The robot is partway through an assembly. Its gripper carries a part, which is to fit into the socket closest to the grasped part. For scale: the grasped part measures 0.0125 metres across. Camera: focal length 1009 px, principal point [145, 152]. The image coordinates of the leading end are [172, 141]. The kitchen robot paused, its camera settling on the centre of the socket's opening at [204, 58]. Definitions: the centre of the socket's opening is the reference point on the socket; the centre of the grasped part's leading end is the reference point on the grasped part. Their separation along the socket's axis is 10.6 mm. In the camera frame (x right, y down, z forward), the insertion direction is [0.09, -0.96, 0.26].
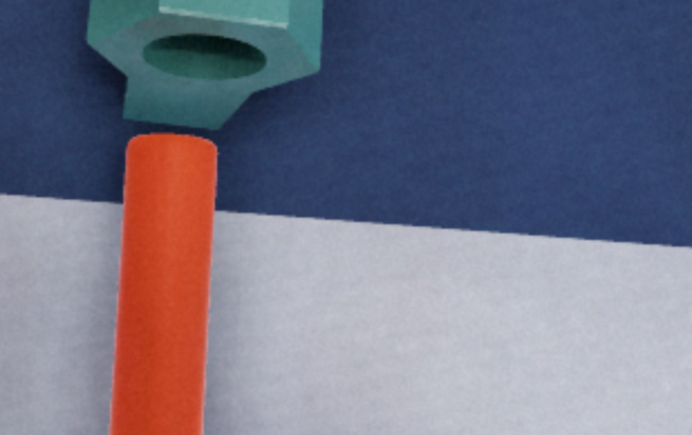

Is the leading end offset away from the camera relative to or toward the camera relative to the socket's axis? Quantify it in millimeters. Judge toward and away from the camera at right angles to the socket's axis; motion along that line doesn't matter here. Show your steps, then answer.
Leading end at [172, 141], socket at [204, 58]
Gap along the axis ≈ 10.6 mm
Pushed straight in, it lands at [178, 69]
Its miss has a component of 13.3 px away from the camera
Scale that way ≈ 2.52 px/mm
Offset = 13.3 / 2.52 = 5.3 mm
So: away, 5.3 mm
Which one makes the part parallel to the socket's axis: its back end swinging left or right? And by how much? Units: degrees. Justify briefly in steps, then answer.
Leading end at [172, 141]
30 mm back along its center line: [159, 362]
If it were straight, that would be at [154, 361]
The difference has a component of 5.5 px right
At about 7.58 px/mm, that's 5.5 / 7.58 = 0.7 mm
Its back end leans asin(0.7 / 30) = 1° that way, so its leading end points left
So: left, 1°
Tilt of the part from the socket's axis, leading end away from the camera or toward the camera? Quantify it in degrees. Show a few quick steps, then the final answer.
If it were straight, the part would be seen about 74° from end-on
It's seen about 79° from end-on
Its back end leans 79 - 74 = 5° away from the camera, so its leading end points toward the camera
So: toward, 5°
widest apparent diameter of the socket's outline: 126 px
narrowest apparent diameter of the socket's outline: 45 px
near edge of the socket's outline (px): [206, 34]
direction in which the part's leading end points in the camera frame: [0.06, -0.98, 0.17]
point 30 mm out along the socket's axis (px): [187, 277]
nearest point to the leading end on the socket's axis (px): [198, 132]
